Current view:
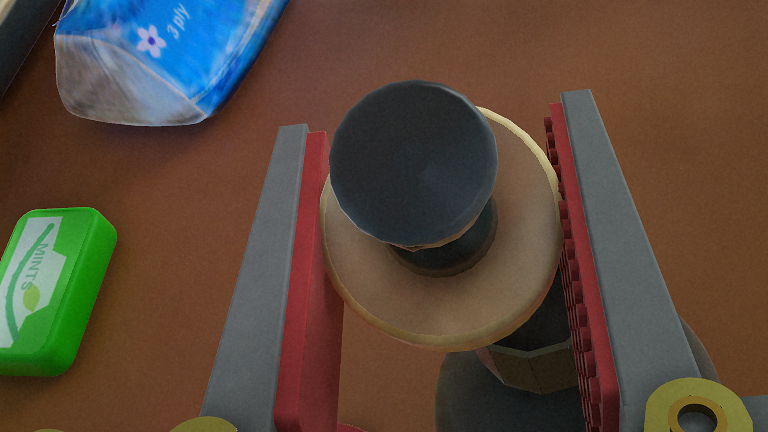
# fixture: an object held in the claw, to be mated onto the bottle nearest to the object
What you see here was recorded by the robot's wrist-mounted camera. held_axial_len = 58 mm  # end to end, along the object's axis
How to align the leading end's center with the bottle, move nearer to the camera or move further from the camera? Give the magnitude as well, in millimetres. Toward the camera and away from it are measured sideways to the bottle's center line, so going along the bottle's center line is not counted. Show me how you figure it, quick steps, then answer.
Leading end at (449, 242), bottle at (529, 287)
Gap along the axis ≈ 35.5 mm
Pushed straight on, it lands at (491, 333)
Its miss has a component of 29.6 px nearer to the camera
Scale that way ≈ 4.31 px/mm
Offset = 29.6 / 4.31 = 6.9 mm
Answer: Further, 6.9 mm
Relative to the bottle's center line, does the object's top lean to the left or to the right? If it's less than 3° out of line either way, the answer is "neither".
neither
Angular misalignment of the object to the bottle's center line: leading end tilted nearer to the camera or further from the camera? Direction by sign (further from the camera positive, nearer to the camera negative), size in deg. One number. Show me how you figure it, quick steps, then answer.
If it were straight, the object would be seen about 35° from end-on
It's seen about 10° from end-on
Its top leans 35 - 10 = 25° nearer to the camera, so its leading end points further from the camera
Answer: +25
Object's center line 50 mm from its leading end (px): (418, 175)
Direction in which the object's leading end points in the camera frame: [0.14, 0.19, 0.97]
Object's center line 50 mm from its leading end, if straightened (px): (355, 41)
